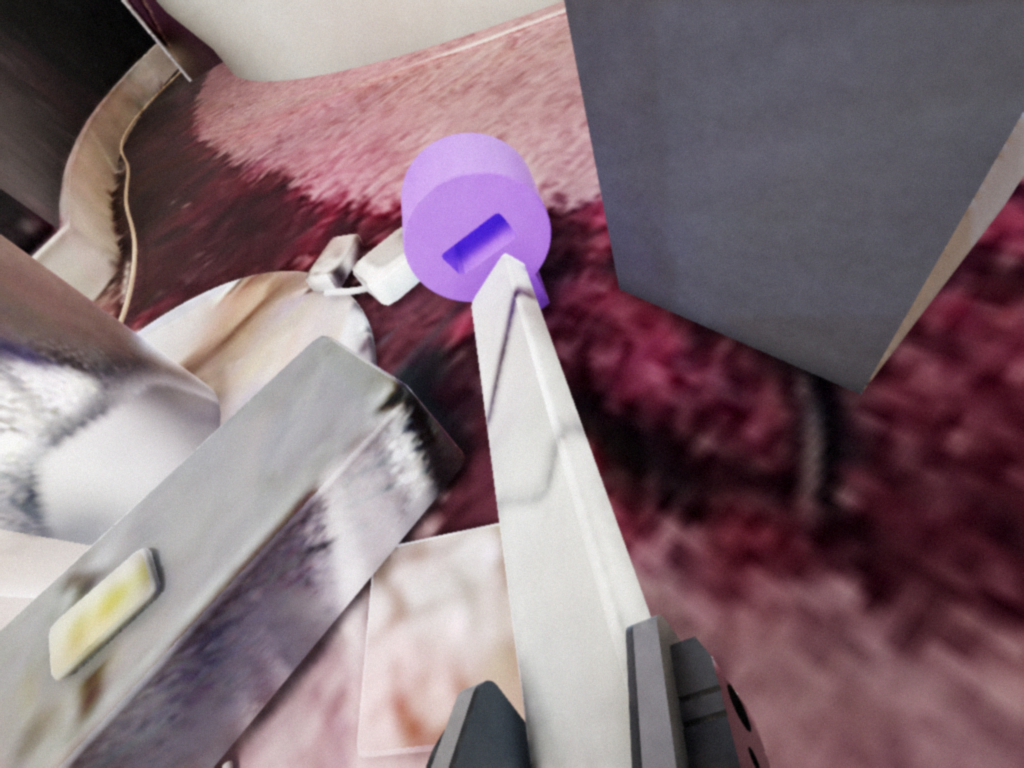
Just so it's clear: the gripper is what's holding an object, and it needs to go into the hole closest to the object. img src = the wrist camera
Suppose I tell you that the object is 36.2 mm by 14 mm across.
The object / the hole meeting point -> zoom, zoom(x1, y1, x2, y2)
zoom(300, 130, 720, 550)
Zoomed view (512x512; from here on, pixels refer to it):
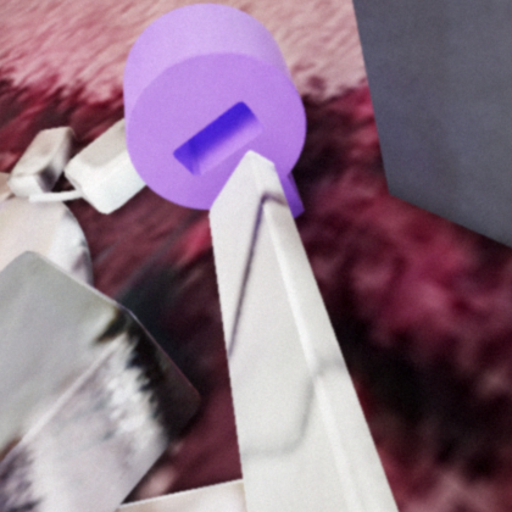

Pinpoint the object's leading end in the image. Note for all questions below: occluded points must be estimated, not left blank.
(240, 186)

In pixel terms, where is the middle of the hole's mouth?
(218, 141)

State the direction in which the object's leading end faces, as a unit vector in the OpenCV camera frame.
[-0.14, -0.64, 0.75]

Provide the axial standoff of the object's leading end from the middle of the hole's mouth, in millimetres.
25 mm

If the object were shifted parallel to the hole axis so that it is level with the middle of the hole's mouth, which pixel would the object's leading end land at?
(231, 152)

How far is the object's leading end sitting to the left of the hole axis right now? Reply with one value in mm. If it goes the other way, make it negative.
-5

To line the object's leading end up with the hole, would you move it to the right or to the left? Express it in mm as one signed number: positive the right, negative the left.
-5

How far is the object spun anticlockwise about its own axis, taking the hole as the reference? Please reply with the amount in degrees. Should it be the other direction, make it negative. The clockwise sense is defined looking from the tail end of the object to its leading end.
20

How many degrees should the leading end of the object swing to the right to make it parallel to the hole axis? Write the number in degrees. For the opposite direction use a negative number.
0

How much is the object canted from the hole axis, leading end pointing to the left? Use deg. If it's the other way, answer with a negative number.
0

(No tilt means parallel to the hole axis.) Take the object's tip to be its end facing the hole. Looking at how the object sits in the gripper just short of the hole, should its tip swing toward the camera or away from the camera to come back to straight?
Its tip should swing 12° toward the camera.

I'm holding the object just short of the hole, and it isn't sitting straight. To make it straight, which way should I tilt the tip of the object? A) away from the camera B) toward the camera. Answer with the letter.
B

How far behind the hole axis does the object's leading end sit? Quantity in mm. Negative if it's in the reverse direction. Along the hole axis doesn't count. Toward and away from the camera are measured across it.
8

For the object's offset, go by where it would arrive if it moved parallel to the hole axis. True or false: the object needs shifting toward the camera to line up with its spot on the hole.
True
